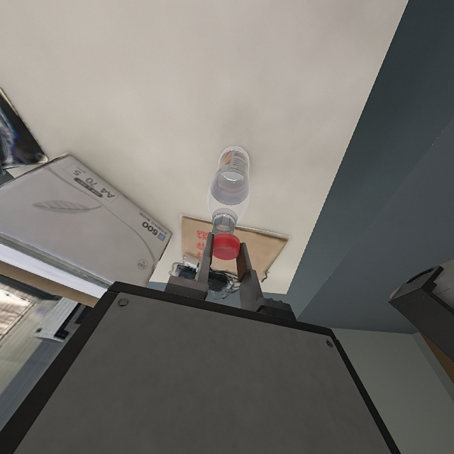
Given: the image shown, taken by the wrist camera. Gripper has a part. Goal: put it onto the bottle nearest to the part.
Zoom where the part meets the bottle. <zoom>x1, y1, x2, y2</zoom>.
<zoom>170, 190, 270, 290</zoom>
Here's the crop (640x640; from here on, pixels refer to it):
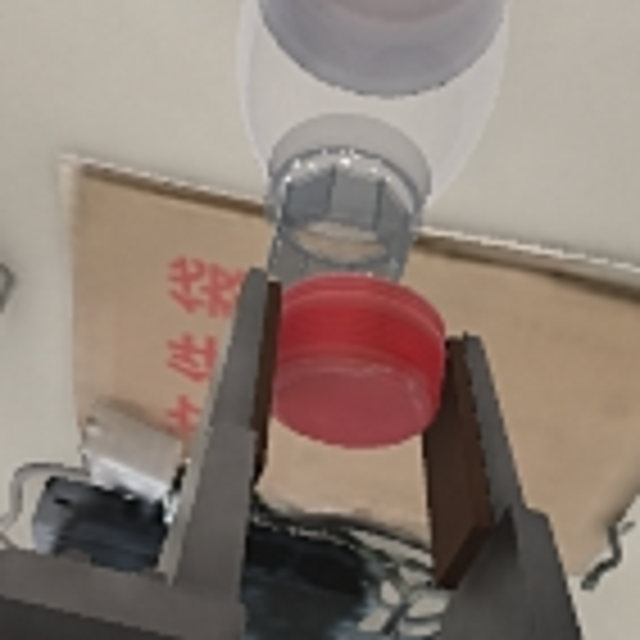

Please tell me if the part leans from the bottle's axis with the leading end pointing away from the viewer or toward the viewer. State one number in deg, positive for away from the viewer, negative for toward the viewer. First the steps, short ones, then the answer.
Leading end at (358, 324)
10 mm back along its center line: (351, 370)
If it were straight, that would be at (353, 367)
The difference has a component of 4.2 px away from the viewer
At about 3.56 px/mm, that's 4.2 / 3.56 = 1.2 mm
Its back end leans asin(1.2 / 10) = 7° that way, so its leading end points toward the viewer
Final answer: -7

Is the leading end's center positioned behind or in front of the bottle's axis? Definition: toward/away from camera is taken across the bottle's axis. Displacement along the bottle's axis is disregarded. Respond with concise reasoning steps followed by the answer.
Leading end at (358, 324), bottle at (334, 267)
Gap along the axis ≈ 11.2 mm
Pushed straight on, it lands at (364, 280)
Its miss has a component of 8.3 px away from the viewer
Scale that way ≈ 3.64 px/mm
Offset = 8.3 / 3.64 = 2.3 mm
Final answer: behind

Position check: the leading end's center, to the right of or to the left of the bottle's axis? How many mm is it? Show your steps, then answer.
Leading end at (358, 324), bottle at (334, 267)
Gap along the axis ≈ 11.2 mm
Pushed straight on, it lands at (364, 280)
Its miss has a component of 31.7 px to the right
Scale that way ≈ 5.27 px/mm
Offset = 31.7 / 5.27 = 6.0 mm
Final answer: 6.0 mm right
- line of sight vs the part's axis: 56 degrees
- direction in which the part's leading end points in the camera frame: [0.12, -0.77, 0.63]
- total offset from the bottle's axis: 6.4 mm
